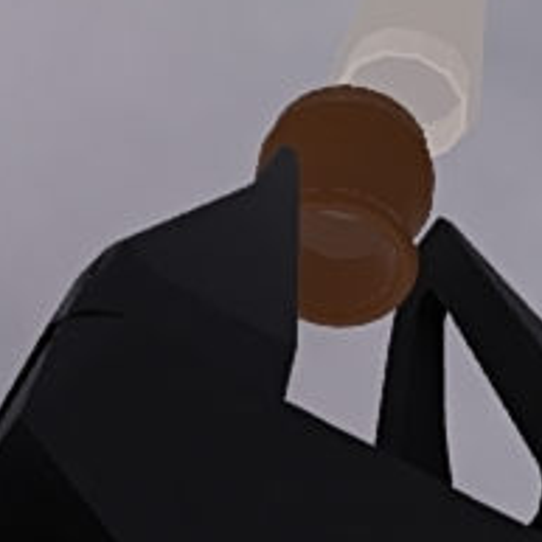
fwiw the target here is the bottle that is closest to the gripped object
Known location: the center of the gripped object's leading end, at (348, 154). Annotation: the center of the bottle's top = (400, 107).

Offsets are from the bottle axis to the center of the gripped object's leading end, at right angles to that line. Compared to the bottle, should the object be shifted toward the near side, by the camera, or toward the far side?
Toward the near side, 3.7 mm.
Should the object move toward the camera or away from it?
toward
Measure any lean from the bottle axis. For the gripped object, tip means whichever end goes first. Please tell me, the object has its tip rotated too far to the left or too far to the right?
Too far to the left.
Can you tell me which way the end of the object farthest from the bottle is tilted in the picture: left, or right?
Right
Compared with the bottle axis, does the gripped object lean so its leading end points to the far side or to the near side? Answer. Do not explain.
far side
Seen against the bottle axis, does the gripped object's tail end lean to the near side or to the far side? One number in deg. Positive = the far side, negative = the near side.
-5.1
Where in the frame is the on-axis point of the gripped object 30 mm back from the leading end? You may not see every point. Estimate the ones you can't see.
(333, 251)
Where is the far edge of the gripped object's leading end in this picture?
(333, 216)
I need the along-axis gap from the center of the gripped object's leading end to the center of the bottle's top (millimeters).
18.1 mm
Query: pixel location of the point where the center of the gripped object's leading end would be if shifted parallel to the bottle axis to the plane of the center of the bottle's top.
(363, 108)
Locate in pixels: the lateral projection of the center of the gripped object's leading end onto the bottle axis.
(389, 154)
